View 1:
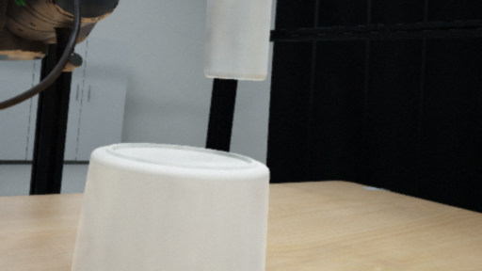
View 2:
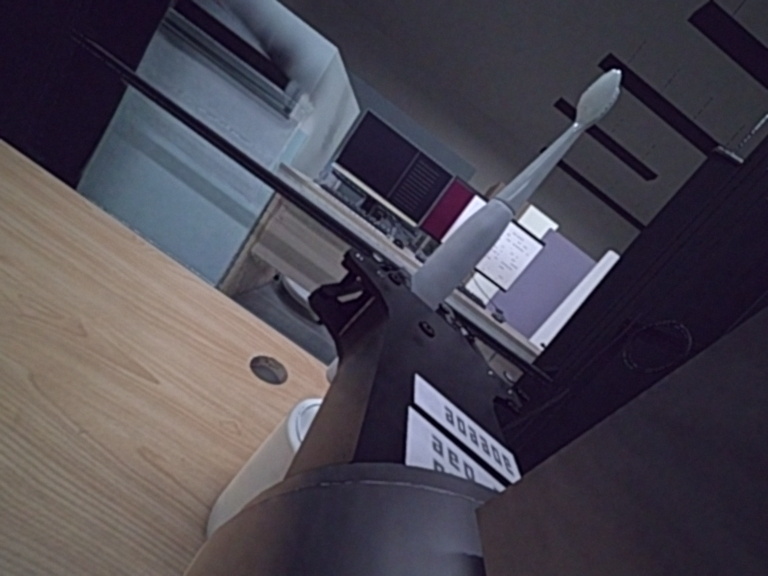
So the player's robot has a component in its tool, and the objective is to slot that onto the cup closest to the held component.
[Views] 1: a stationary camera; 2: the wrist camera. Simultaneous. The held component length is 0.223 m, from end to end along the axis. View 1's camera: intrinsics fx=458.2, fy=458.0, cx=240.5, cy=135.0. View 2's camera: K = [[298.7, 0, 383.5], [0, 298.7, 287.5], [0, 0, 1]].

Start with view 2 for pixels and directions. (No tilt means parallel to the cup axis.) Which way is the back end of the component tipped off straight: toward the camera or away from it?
The back end is tipped away from the camera.
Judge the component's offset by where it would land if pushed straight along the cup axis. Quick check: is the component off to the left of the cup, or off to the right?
It's off to the left.
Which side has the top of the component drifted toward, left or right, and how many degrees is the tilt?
Right, 5°
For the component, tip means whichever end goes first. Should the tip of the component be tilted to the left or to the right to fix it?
The tip should be tilted to the right.
